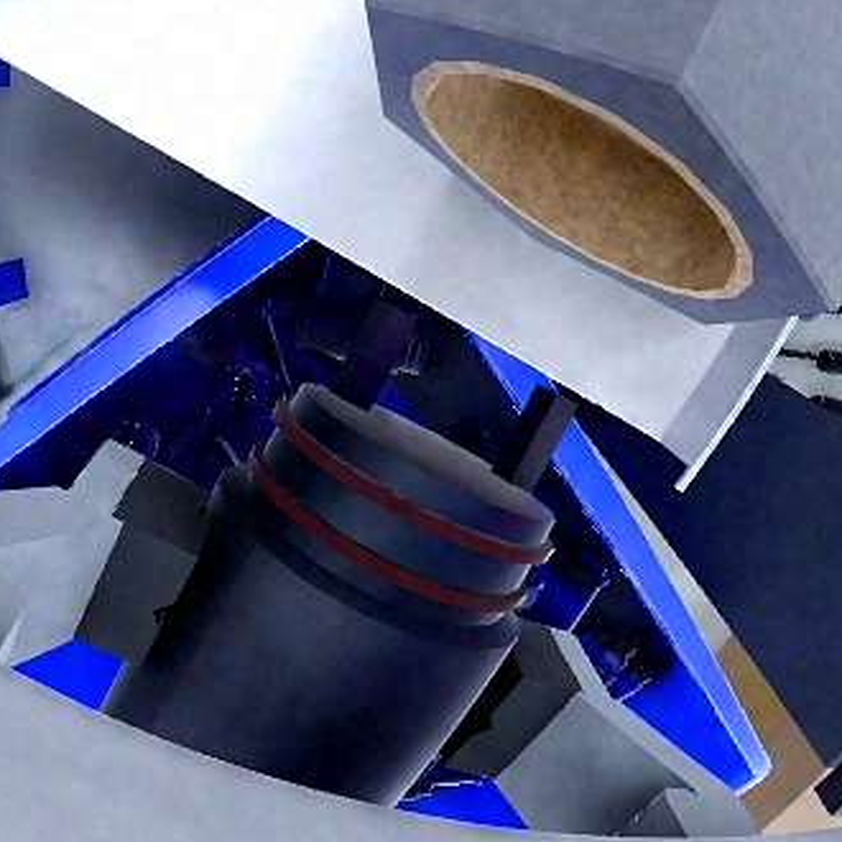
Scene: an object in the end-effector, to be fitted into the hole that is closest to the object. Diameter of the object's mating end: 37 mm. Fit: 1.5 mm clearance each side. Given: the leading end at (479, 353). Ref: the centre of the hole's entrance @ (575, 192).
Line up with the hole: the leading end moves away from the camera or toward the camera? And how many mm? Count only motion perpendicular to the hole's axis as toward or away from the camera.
7.6 mm toward
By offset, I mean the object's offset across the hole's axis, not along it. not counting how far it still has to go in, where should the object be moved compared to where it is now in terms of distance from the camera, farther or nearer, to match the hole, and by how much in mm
nearer, 7.6 mm
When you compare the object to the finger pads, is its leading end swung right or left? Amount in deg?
1° right
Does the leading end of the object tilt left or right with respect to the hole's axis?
left
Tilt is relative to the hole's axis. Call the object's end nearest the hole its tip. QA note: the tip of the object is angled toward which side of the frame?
Left
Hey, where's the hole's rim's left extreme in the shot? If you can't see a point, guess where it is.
(423, 103)
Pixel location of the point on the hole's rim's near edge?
(613, 124)
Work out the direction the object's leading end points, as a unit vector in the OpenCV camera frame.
[0.47, -0.88, 0.06]
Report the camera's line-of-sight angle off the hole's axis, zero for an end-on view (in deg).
71
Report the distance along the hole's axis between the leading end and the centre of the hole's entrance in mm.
20.4 mm
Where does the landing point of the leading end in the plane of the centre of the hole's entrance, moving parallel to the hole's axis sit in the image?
(568, 211)
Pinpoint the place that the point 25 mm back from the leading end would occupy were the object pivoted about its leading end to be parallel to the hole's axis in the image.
(362, 524)
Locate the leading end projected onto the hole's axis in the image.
(478, 348)
